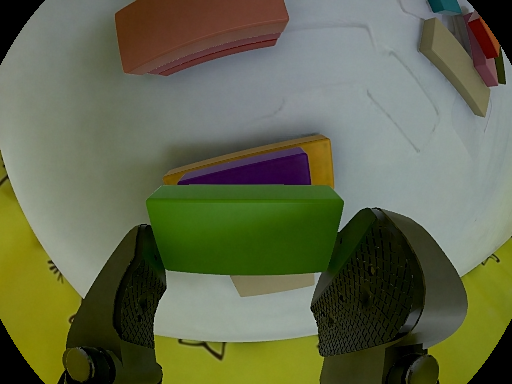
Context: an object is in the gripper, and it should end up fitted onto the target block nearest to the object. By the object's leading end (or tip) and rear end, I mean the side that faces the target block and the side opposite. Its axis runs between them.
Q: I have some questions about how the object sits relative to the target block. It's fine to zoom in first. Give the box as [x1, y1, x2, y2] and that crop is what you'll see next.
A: [140, 70, 390, 320]
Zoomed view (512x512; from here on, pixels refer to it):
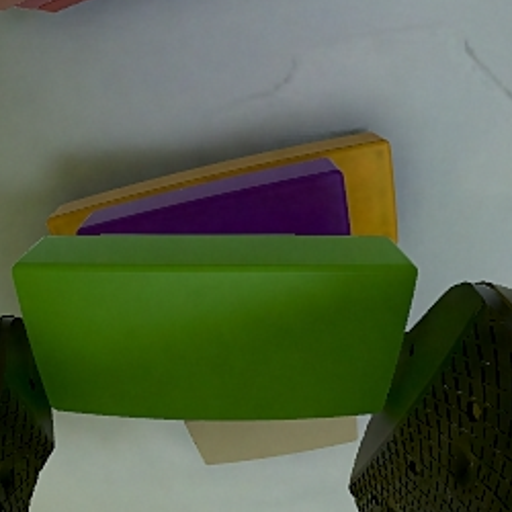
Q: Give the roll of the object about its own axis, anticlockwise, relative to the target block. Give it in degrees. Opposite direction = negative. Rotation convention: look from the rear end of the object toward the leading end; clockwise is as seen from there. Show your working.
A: Across its leading end, its midline runs from [56, 307] to [378, 309]
Matched to the target block, that would run from [67, 338] to [380, 275]
So it's rolled about 13° clockwise
So: -13
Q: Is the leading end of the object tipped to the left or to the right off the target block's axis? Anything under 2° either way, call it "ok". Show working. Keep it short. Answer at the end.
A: Leading end at [214, 311]
10 mm back along its center line: [212, 345]
If it were straight, that would be at [212, 348]
The difference has a component of 0.1 px to the right
At about 6.48 px/mm, that's 0.1 / 6.48 = 0.0 mm
Its rear end leans asin(0.0 / 10) = 0° that way
So: ok
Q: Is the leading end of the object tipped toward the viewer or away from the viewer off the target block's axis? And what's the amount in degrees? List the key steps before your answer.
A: Leading end at [214, 311]
10 mm back along its center line: [212, 345]
If it were straight, that would be at [212, 348]
The difference has a component of 3.0 px toward the viewer
At about 4.89 px/mm, that's 3.0 / 4.89 = 0.6 mm
Its rear end leans asin(0.6 / 10) = 3° that way, so its leading end points away from the viewer
So: away, 3°
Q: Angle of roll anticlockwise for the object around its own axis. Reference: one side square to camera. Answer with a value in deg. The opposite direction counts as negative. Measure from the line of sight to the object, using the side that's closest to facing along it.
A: 4
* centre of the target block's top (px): [218, 261]
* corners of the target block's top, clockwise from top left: [70, 230], [345, 168], [358, 290], [117, 336]
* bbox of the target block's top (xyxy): [70, 168, 358, 336]
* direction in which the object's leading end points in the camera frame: [-0.01, -0.39, 0.92]
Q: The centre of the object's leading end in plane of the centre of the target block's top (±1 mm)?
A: no
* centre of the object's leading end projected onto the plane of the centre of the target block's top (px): [218, 259]
